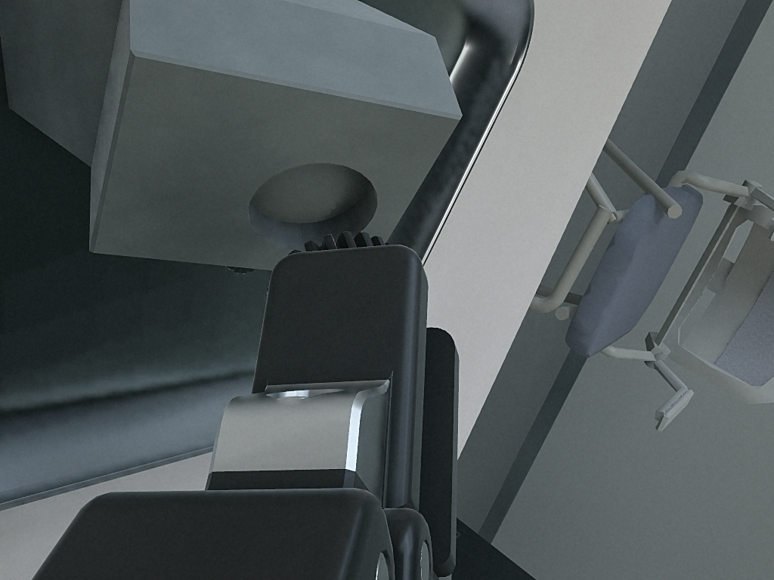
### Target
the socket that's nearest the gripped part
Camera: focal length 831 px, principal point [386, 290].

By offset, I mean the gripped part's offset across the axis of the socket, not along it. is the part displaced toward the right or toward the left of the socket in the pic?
toward the right
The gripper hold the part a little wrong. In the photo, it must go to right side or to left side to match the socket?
Left side
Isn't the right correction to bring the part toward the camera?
No
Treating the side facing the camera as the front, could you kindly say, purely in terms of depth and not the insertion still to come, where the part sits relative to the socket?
In front of it
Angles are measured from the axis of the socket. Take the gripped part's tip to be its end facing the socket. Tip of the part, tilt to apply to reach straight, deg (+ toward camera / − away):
2°
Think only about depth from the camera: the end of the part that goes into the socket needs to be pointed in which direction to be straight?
Toward the camera
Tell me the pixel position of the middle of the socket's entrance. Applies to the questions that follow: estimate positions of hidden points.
[313, 209]
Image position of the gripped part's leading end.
[332, 276]
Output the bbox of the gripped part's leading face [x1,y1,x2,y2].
[265, 229, 396, 319]
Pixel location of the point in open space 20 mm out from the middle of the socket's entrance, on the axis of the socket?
[329, 298]
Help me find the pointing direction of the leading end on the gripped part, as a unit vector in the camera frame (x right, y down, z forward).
[-0.31, -0.75, 0.58]
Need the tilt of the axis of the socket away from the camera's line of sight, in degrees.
49°
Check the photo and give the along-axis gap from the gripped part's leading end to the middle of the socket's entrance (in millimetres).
21.1 mm
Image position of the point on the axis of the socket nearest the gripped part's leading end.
[330, 303]
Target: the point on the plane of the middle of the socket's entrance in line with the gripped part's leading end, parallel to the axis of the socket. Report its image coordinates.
[314, 181]
